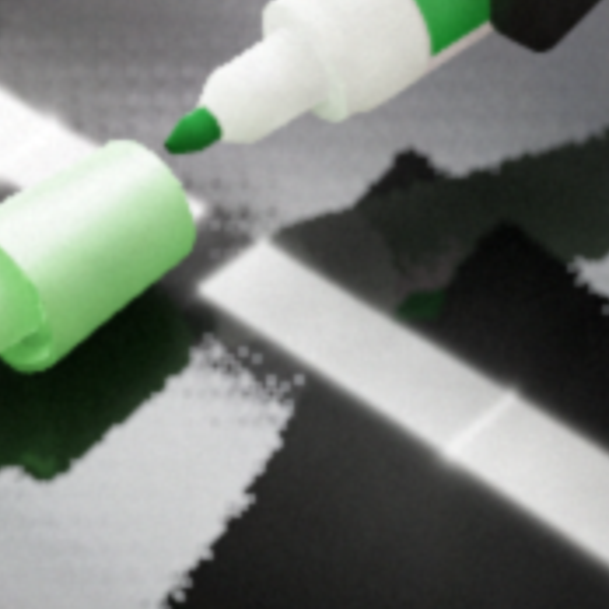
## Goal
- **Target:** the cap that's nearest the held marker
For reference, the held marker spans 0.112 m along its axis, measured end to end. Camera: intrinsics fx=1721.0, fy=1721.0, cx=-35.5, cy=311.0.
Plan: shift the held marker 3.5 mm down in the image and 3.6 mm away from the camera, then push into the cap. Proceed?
Not yet. Tilt the held marker's rear end 16° away from the camera, pivoting on its leading end. Then make that move, and slide it straight in.
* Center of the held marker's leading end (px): [168, 149]
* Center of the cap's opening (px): [146, 200]
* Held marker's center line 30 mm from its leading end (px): [379, 15]
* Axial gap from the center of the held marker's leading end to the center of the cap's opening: 3.9 mm
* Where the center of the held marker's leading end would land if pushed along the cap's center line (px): [143, 165]
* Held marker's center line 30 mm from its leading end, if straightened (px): [345, 33]
